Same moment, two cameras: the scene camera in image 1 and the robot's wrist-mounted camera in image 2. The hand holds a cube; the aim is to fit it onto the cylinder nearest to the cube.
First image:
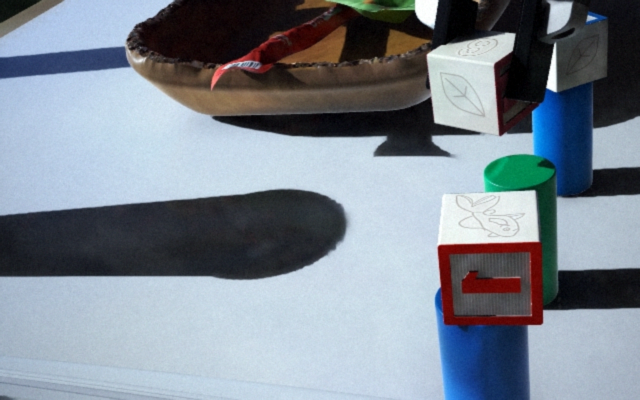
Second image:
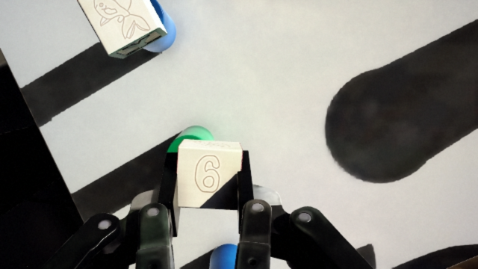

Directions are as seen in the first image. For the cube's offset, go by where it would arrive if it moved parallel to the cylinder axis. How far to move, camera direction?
6.4 mm toward the camera.
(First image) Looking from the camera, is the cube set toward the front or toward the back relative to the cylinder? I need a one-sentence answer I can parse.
It is set toward the back.
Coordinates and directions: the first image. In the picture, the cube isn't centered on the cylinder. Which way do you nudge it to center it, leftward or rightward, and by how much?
Rightward, 12.0 mm
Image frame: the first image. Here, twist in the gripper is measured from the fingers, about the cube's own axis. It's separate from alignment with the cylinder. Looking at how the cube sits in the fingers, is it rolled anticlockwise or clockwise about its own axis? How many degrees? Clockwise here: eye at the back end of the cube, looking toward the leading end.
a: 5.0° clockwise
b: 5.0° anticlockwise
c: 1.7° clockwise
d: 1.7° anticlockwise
a
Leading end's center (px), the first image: x=486, y=115
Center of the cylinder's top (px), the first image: x=519, y=170
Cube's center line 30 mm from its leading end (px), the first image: x=481, y=44
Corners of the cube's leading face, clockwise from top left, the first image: x=434, y=124, x=474, y=95, x=539, y=106, x=500, y=137
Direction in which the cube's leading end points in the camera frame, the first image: [0.17, 0.85, 0.49]
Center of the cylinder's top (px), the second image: x=188, y=159
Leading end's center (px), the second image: x=210, y=166
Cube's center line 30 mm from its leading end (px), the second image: x=208, y=179
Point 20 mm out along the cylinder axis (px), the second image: x=185, y=166
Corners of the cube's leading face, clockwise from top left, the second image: x=183, y=138, x=239, y=142, x=236, y=194, x=180, y=191
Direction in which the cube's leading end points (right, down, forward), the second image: [-0.05, -0.11, 0.99]
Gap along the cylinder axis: 22.1 mm
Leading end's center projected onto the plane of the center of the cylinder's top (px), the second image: x=211, y=158
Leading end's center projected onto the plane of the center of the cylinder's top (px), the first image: x=489, y=164
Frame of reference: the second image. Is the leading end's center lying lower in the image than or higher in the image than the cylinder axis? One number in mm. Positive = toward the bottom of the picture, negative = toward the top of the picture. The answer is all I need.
-0.1
